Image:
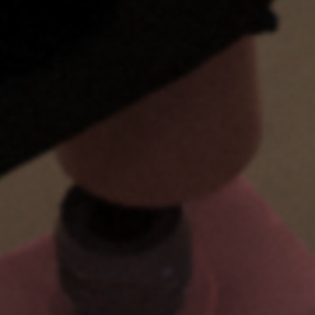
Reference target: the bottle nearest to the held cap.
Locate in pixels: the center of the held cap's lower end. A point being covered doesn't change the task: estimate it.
(156, 126)
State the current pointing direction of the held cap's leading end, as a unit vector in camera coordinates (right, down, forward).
[0.05, 0.68, 0.73]
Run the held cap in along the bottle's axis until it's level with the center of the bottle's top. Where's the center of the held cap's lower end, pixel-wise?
(159, 176)
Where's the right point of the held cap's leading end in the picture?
(263, 117)
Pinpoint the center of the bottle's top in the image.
(121, 210)
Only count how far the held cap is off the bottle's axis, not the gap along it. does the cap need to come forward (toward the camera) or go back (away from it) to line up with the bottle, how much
forward, 3.4 mm
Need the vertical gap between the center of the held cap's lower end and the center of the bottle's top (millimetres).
6.0 mm
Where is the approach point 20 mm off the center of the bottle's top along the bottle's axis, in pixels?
(107, 38)
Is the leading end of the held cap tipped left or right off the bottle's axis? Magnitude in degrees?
Right, 1°
